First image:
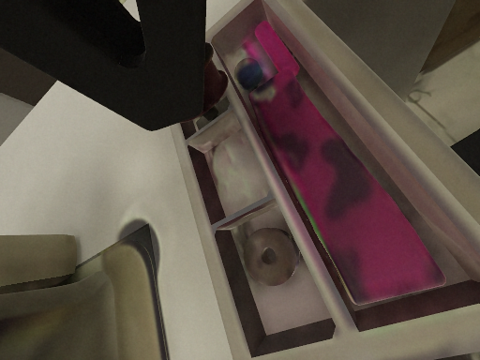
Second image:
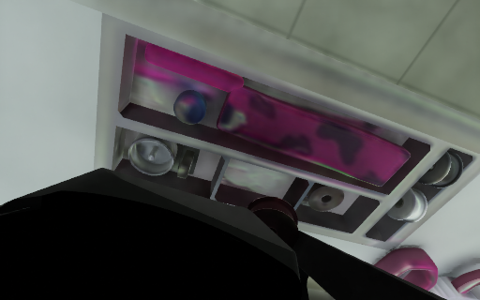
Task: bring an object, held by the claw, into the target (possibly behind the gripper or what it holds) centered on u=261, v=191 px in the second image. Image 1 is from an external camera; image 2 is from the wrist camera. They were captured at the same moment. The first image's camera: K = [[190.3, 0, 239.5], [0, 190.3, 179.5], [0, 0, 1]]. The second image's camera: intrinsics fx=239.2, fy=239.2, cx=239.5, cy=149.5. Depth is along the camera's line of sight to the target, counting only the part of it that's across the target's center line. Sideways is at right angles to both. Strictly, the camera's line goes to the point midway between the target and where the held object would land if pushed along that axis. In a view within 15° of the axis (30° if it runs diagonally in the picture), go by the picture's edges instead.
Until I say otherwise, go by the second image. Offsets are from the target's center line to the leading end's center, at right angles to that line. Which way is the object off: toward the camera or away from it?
Toward the camera, 13 mm.
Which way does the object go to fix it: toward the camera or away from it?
Away from the camera, 13 mm.
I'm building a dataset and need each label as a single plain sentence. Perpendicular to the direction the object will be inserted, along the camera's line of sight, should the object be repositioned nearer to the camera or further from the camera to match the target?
It should be repositioned further from the camera.
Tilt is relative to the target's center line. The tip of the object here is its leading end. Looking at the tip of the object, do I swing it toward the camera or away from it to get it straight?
Toward
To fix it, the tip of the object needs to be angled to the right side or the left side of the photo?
It needs to be angled to the left side.
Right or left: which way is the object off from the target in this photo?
It's off to the right.
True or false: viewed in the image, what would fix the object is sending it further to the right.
False
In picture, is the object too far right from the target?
Yes
